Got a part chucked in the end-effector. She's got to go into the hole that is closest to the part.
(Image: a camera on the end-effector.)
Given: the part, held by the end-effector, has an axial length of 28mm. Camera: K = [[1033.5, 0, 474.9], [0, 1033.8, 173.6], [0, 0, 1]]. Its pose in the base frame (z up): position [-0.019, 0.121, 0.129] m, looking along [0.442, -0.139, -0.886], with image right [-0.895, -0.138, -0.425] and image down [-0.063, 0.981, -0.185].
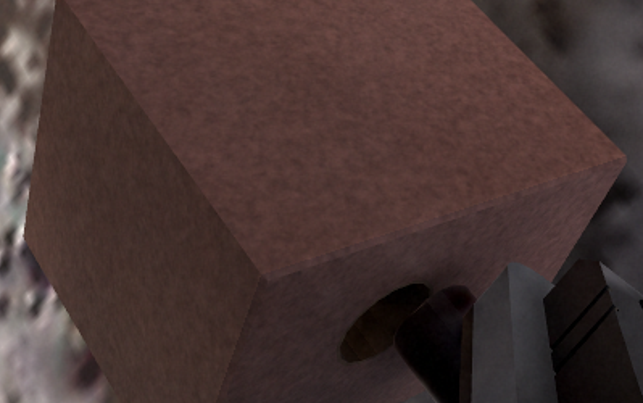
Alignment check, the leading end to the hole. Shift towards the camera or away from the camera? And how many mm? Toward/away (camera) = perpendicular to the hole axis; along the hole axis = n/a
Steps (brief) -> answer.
Leading end at [430, 315], hole at [385, 323]
Gap along the axis ≈ 0.6 mm
Pushed straight in, it lands at [427, 311]
Its miss has a component of 16.5 px away from the camera
Scale that way ≈ 3.55 px/mm
Offset = 16.5 / 3.55 = 4.6 mm
Answer: Towards, 4.6 mm

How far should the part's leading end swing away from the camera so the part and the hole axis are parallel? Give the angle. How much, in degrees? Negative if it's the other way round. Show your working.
If it were straight, the part would be seen about 69° from end-on
It's seen about 70° from end-on
Its back end leans 70 - 69 = 1° away from the camera, so its leading end points towards the camera
Answer: 1

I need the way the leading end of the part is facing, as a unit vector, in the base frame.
[0.76, -0.65, 0.01]

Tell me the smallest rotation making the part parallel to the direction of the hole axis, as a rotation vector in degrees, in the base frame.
[0, 0, 1]

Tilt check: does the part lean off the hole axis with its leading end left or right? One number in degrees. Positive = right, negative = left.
1

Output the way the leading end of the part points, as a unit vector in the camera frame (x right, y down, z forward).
[-0.59, -0.69, 0.42]
